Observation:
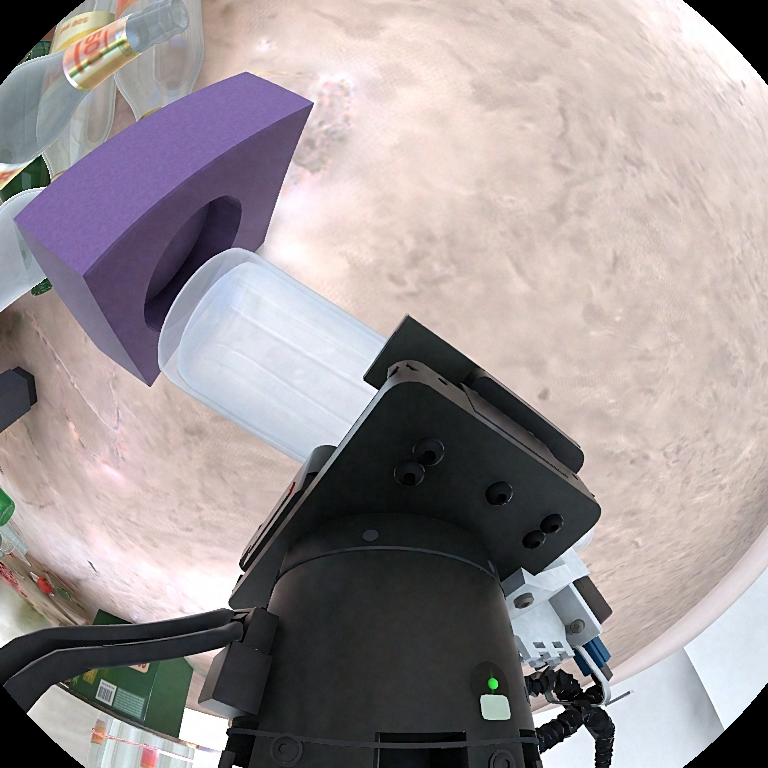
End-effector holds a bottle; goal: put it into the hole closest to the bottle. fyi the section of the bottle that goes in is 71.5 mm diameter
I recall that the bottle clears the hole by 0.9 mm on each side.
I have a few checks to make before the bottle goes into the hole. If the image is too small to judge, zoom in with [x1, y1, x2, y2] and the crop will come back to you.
[60, 30, 400, 370]
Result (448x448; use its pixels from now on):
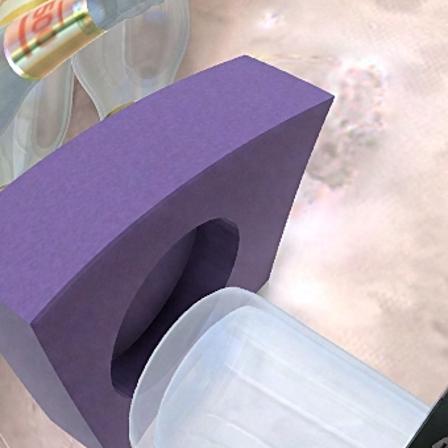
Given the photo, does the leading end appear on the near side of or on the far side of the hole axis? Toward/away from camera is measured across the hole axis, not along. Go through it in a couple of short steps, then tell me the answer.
Leading end at (185, 368), hole at (178, 309)
Gap along the axis ≈ 13.8 mm
Pushed straight in, it lands at (156, 349)
Its miss has a component of 2.9 px to the far side
Scale that way ≈ 0.96 px/mm
Offset = 2.9 / 0.96 = 3.0 mm
=> Far side
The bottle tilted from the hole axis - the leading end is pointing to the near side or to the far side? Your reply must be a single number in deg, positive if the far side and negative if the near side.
4
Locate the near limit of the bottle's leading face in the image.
(150, 352)
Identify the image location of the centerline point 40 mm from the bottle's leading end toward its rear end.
(274, 426)
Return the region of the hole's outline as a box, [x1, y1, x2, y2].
[110, 217, 239, 397]
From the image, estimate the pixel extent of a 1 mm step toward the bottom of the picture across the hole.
2.8
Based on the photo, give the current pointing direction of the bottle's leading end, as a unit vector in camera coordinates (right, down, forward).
[-0.82, -0.53, -0.21]
